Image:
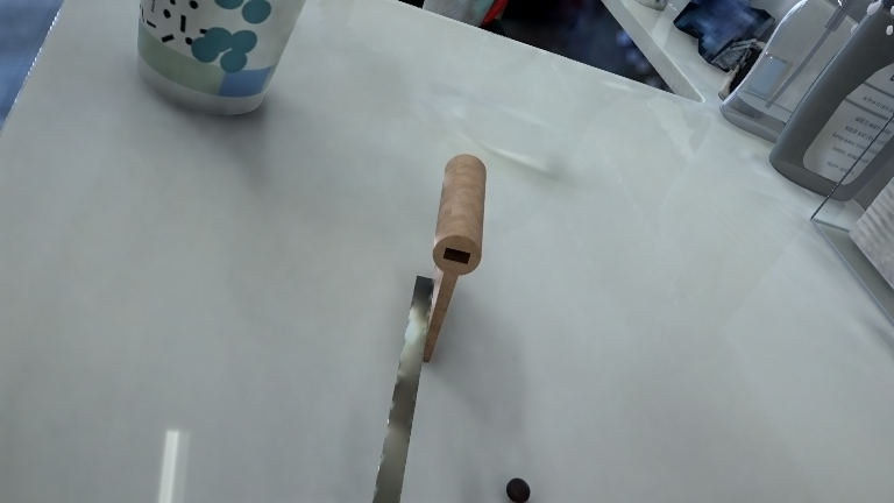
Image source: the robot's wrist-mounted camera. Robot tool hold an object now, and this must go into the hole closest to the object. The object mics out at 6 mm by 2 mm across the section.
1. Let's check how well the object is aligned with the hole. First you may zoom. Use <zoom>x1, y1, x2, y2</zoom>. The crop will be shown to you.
<zoom>340, 200, 510, 370</zoom>
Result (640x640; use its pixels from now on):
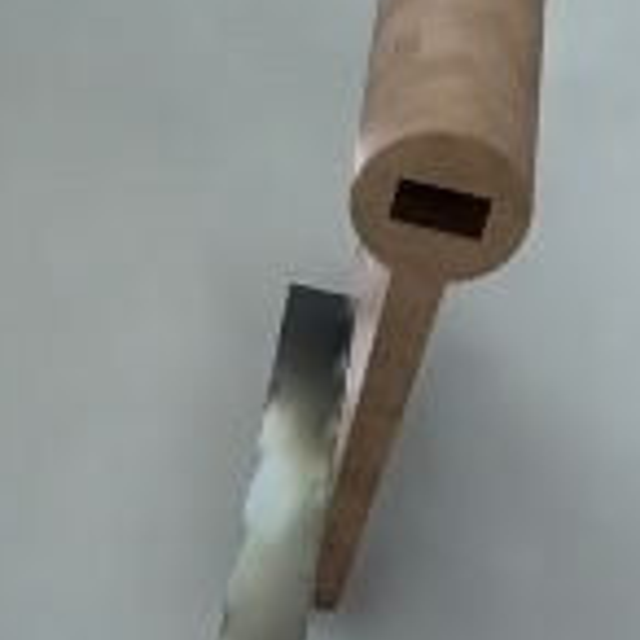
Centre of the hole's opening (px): [440, 209]
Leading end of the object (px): [322, 300]
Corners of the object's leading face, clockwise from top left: [289, 282], [359, 298], [354, 317], [285, 301]
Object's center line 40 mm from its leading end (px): [268, 602]
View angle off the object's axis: 34°
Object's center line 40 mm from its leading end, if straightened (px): [272, 619]
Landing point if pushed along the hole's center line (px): [345, 147]
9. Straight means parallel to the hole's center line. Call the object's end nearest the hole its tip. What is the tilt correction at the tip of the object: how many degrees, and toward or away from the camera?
2° toward the camera
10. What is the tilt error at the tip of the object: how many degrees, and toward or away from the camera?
2° away from the camera
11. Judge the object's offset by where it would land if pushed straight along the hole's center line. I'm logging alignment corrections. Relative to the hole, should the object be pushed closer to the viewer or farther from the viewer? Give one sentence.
It should be pushed farther from the viewer.
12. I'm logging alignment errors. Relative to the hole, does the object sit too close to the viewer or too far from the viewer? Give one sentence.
It sits too close to the viewer.
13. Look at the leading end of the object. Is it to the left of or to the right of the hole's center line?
Left
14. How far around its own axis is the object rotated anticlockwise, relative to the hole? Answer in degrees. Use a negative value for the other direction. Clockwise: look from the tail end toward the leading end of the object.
1
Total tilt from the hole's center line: 2°
